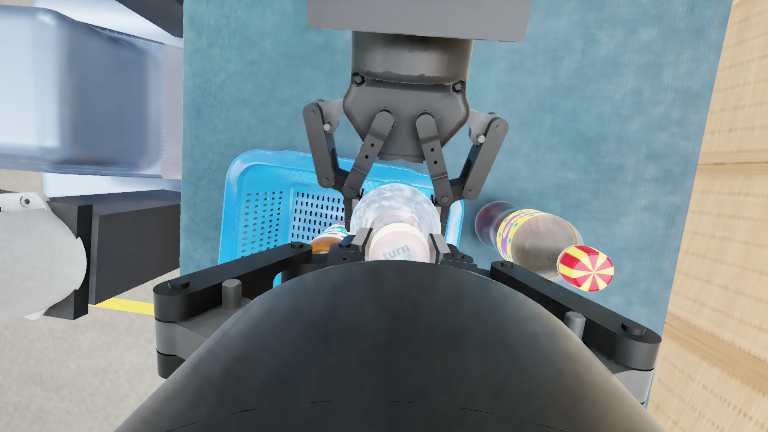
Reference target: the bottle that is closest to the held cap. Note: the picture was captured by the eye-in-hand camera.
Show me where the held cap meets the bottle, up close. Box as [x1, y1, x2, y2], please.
[340, 210, 450, 320]
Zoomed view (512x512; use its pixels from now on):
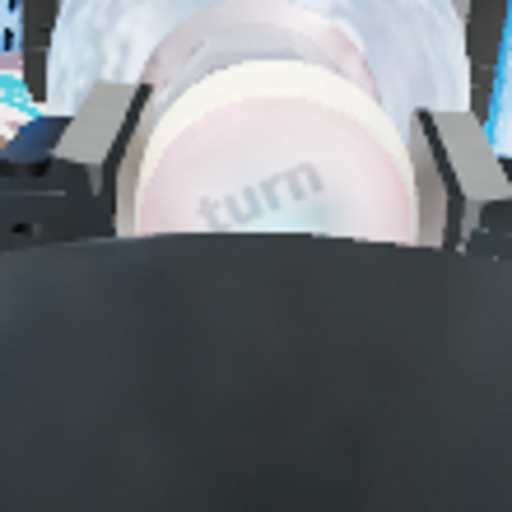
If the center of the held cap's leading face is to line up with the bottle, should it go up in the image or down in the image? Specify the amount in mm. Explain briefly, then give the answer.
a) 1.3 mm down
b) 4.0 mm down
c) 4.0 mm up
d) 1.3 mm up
Leading end at (275, 196), bottle at (255, 152)
Gap along the axis ≈ 5.2 mm
Pushed straight on, it lands at (274, 185)
Its miss has a component of 33.4 px down in the image
Scale that way ≈ 8.45 px/mm
Offset = 33.4 / 8.45 = 4.0 mm
=> c
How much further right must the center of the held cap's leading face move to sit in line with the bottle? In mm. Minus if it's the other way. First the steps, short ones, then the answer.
Leading end at (275, 196), bottle at (255, 152)
Gap along the axis ≈ 5.2 mm
Pushed straight on, it lands at (274, 185)
Its miss has a component of 19.4 px right
Scale that way ≈ 8.63 px/mm
Offset = 19.4 / 8.63 = 2.2 mm
=> -2.2
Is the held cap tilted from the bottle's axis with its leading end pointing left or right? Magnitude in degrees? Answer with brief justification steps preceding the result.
Leading end at (275, 196)
10 mm back along its center line: (275, 216)
If it were straight, that would be at (276, 218)
The difference has a component of 1.1 px left
At about 9.39 px/mm, that's 1.1 / 9.39 = 0.1 mm
Its back end leans asin(0.1 / 10) = 1° that way, so its leading end points right
=> right, 1 degree
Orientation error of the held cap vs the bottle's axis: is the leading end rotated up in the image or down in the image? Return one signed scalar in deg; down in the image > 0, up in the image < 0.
1
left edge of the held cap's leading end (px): (138, 194)
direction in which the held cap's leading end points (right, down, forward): [0.05, -0.11, 0.99]
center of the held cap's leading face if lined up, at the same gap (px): (255, 161)
